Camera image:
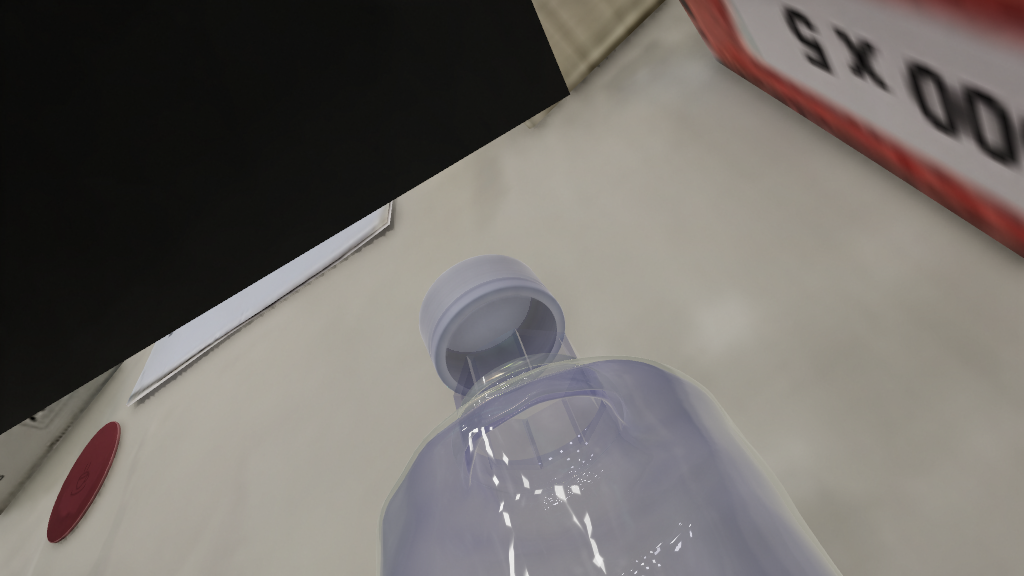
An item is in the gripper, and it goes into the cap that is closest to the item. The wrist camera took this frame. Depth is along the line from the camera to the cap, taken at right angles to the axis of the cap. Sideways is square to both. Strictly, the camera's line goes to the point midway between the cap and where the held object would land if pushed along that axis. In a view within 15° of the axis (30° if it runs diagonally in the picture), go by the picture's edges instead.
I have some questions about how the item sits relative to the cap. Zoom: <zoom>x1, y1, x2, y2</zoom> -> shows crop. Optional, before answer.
<zoom>330, 100, 800, 570</zoom>
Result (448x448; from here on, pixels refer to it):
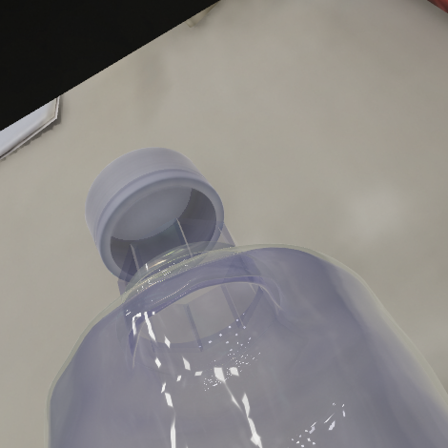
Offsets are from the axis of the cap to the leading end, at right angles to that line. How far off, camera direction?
7.2 mm too close to the camera.
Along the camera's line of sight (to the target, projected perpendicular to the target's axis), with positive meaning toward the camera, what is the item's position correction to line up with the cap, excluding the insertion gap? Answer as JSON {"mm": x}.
{"mm": -7.2}
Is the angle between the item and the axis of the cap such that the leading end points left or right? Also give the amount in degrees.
8.6° right
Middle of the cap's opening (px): [164, 233]
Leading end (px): [181, 265]
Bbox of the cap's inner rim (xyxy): [109, 186, 215, 278]
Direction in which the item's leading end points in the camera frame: [-0.24, -0.58, 0.78]
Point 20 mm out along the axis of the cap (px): [200, 292]
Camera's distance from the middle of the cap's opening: 12.8 cm
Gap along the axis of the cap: 17.5 mm
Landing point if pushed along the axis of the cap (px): [150, 215]
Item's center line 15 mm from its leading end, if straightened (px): [214, 320]
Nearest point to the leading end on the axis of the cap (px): [195, 284]
